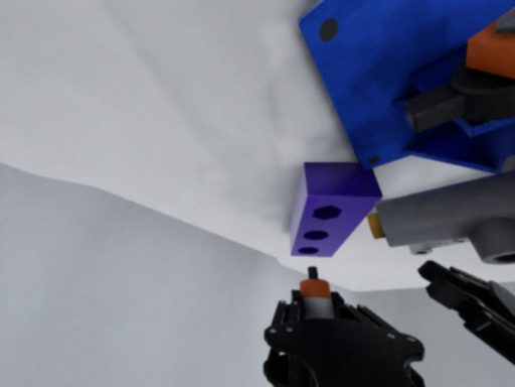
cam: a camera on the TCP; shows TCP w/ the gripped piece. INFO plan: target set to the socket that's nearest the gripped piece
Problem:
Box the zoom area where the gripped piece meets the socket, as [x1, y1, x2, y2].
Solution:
[230, 200, 370, 340]
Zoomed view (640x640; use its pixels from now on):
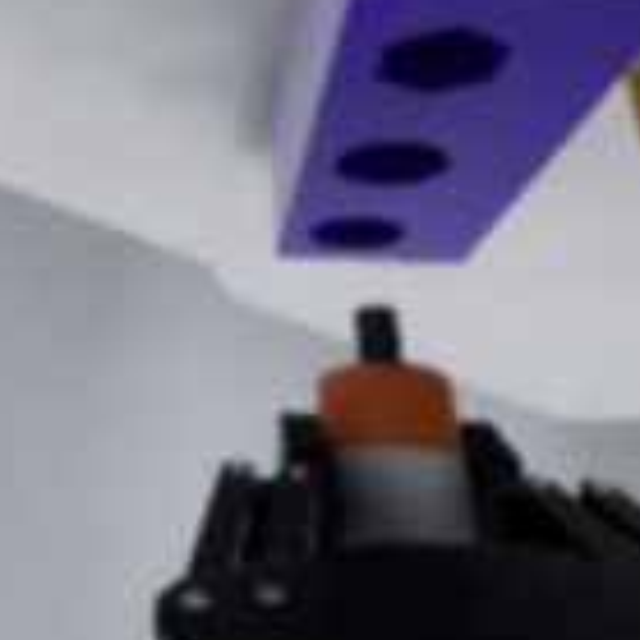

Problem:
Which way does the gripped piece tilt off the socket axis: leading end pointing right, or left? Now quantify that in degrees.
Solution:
0°

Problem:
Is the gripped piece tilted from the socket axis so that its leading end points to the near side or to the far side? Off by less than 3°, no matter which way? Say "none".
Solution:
none

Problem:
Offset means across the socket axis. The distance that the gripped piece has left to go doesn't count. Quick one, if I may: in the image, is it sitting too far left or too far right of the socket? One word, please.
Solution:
left

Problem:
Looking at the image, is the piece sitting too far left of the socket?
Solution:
Yes

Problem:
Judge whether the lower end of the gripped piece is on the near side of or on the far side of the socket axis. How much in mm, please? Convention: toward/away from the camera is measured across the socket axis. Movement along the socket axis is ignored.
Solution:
Hard to tell from this view: probably between 0.0 mm and 11.0 mm to the far side. I'd look again from closer, or from another side.
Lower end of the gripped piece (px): (374, 309)
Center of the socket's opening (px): (391, 164)
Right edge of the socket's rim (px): (449, 161)
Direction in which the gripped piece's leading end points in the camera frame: [0.05, -0.81, 0.58]
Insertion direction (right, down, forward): [0.06, -0.82, 0.57]
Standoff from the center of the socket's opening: 31.8 mm
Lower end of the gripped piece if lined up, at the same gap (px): (408, 307)
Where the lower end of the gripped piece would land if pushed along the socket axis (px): (360, 169)
